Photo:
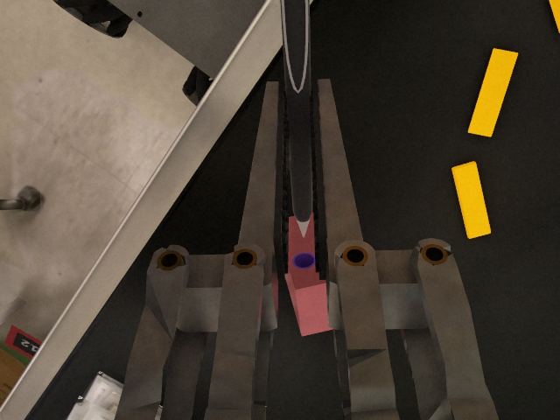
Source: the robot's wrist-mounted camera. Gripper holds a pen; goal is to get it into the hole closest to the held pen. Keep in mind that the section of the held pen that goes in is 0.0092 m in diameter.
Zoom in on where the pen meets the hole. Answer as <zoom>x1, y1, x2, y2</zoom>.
<zoom>260, 170, 380, 290</zoom>
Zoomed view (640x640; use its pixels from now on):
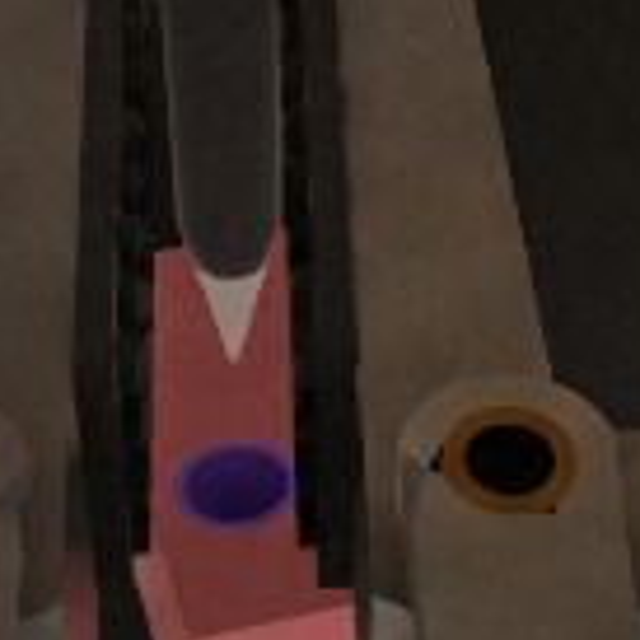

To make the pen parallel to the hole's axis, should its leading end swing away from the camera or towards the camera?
Towards

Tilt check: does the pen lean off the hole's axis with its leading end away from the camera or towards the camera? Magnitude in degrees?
Away, 11°

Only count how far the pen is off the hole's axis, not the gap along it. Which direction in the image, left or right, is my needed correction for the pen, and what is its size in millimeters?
Left, 1.2 mm

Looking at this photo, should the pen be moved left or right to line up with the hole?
It should be moved left.

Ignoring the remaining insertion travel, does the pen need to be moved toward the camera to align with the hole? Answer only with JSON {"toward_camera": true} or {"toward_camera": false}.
{"toward_camera": false}

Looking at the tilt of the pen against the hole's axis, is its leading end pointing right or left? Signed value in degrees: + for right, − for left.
-3

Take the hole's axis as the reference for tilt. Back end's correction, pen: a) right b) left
b
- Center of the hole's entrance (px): (236, 485)
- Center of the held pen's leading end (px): (234, 358)
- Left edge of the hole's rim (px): (182, 491)
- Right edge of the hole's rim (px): (290, 479)
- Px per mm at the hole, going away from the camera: 7.0
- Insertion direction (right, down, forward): [0.12, 0.80, 0.59]
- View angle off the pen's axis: 39°
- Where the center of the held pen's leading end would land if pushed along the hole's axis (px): (250, 497)
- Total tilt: 12°
